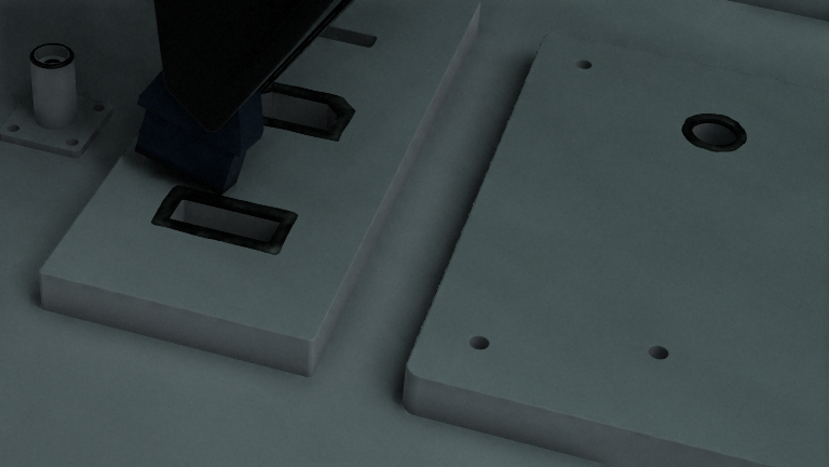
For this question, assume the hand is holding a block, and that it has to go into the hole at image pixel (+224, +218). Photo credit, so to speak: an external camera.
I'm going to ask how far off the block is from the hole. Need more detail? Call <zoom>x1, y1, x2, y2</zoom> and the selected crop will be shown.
<zoom>20, 0, 360, 340</zoom>
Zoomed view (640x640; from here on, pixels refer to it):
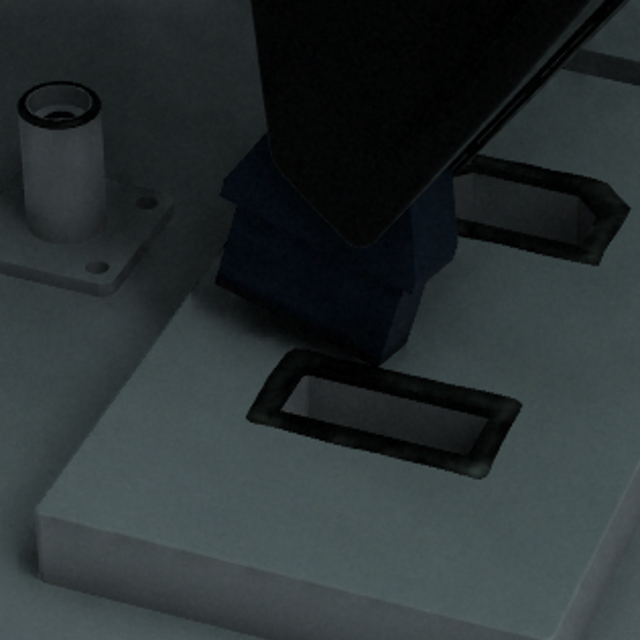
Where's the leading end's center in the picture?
(310, 313)
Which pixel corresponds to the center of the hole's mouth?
(384, 409)
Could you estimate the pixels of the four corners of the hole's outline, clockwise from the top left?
(303, 364), (494, 410), (467, 456), (273, 409)
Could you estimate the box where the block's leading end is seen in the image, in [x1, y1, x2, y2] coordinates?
[214, 259, 406, 368]
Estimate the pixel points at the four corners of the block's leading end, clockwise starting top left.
(214, 283), (246, 259), (406, 343), (377, 368)
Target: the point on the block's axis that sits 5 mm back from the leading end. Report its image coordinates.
(324, 270)
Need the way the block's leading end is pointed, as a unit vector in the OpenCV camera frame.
[-0.32, 0.80, 0.51]
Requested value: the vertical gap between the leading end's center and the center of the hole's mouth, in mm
3
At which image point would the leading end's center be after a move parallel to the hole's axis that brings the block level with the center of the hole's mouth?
(311, 339)
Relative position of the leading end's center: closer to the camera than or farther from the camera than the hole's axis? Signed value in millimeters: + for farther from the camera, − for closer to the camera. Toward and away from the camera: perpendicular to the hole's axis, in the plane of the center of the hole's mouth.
11
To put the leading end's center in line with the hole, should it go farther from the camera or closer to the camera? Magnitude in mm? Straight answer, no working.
11 mm closer
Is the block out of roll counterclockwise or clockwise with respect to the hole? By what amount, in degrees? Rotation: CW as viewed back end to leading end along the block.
7° clockwise
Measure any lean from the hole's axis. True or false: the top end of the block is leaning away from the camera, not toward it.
True
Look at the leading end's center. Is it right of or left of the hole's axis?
left
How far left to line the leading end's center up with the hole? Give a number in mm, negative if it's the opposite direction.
-7
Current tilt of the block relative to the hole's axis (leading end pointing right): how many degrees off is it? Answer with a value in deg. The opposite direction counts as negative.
-15
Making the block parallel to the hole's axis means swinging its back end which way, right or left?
left
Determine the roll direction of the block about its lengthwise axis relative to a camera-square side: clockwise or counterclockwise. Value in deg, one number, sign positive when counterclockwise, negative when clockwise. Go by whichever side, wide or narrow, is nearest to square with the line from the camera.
-19
